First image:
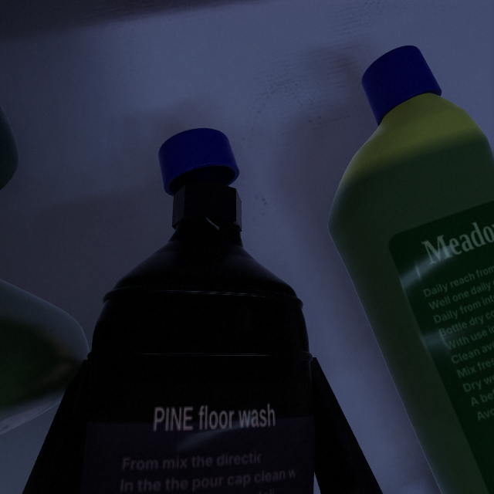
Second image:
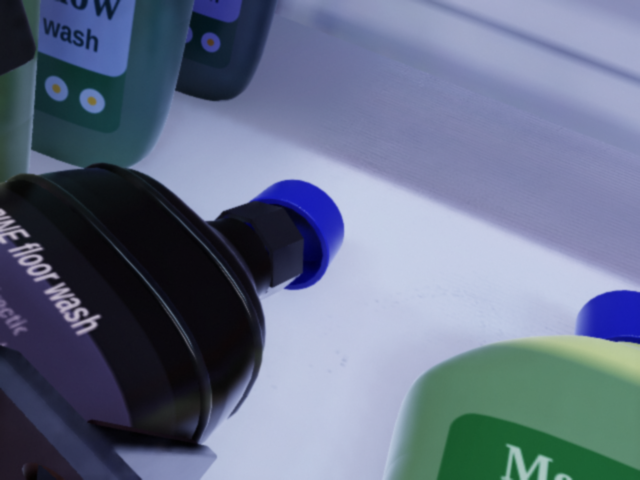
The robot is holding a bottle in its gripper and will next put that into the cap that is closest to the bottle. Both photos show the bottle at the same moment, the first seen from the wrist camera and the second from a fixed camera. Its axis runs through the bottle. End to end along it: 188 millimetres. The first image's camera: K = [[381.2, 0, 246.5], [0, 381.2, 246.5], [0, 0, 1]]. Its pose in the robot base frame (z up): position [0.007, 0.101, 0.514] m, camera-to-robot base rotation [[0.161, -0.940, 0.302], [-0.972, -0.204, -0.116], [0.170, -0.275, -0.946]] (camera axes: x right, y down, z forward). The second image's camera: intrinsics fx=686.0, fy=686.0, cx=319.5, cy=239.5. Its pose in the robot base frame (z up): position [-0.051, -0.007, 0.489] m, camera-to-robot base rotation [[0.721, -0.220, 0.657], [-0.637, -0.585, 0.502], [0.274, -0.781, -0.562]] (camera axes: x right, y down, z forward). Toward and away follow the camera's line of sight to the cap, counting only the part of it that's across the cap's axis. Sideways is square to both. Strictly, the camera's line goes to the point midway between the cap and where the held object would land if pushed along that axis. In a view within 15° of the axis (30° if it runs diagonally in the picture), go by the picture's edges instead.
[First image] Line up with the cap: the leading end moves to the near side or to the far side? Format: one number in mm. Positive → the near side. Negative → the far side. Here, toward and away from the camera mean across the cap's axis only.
-6
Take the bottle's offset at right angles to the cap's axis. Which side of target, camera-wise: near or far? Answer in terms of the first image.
Near.
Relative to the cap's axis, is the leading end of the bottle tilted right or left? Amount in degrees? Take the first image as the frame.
14.5° right
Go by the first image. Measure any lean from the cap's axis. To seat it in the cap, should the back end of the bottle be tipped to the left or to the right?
right
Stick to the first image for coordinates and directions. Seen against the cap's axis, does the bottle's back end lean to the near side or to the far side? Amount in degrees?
8.6° to the near side
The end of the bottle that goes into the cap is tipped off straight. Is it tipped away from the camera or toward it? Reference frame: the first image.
away
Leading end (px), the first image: (208, 197)
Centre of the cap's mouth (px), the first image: (202, 182)
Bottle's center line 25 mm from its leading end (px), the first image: (206, 256)
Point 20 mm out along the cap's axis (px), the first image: (214, 226)
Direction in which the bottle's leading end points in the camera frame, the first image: [-0.01, -0.94, 0.35]
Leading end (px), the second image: (268, 245)
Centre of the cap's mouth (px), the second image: (279, 245)
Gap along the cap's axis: 10 mm
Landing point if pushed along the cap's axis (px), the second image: (282, 230)
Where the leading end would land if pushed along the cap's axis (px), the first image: (202, 176)
